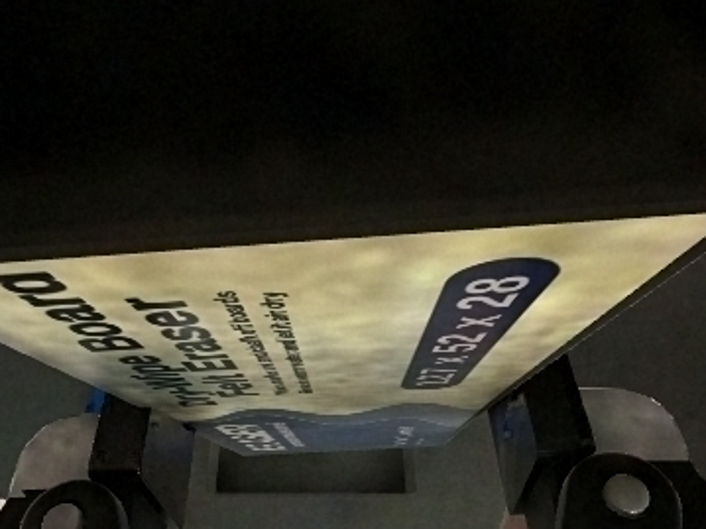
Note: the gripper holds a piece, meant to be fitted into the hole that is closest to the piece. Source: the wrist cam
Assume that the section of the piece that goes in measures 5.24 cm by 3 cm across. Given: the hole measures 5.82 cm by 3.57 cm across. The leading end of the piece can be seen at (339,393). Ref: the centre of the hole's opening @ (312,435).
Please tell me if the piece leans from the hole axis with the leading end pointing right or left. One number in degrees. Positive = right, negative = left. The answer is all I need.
+3
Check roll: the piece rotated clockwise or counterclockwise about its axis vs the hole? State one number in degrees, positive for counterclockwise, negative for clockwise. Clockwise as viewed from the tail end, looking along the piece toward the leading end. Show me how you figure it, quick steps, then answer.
Across its leading end, its midline runs from (239,398) to (442,387)
Matched to the hole, that would run from (239,395) to (442,390)
So it's rolled about 2° counterclockwise
Answer: +2
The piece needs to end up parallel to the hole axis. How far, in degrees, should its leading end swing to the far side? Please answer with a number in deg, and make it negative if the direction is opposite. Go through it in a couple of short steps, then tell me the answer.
If it were straight, the piece would be seen about 33° from end-on
It's seen about 11° from end-on
Its tail end leans 33 - 11 = 22° to the near side, so its leading end points to the far side
Answer: -22
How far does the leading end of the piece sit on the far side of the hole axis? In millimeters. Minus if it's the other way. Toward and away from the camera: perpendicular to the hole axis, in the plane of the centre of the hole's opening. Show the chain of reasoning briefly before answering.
Leading end at (339,393), hole at (312,435)
Gap along the axis ≈ 22.6 mm
Pushed straight in, it lands at (335,435)
Its miss has a component of 1.7 px to the far side
Scale that way ≈ 3.06 px/mm
Offset = 1.7 / 3.06 = 0.6 mm
Answer: +0.6
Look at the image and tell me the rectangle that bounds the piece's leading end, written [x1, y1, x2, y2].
[238, 331, 447, 456]
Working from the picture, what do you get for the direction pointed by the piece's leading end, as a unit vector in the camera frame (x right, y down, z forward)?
[0.08, 0.21, 0.97]
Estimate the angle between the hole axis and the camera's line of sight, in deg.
29 deg
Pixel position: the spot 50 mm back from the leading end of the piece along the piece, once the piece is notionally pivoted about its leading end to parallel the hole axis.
(353,251)
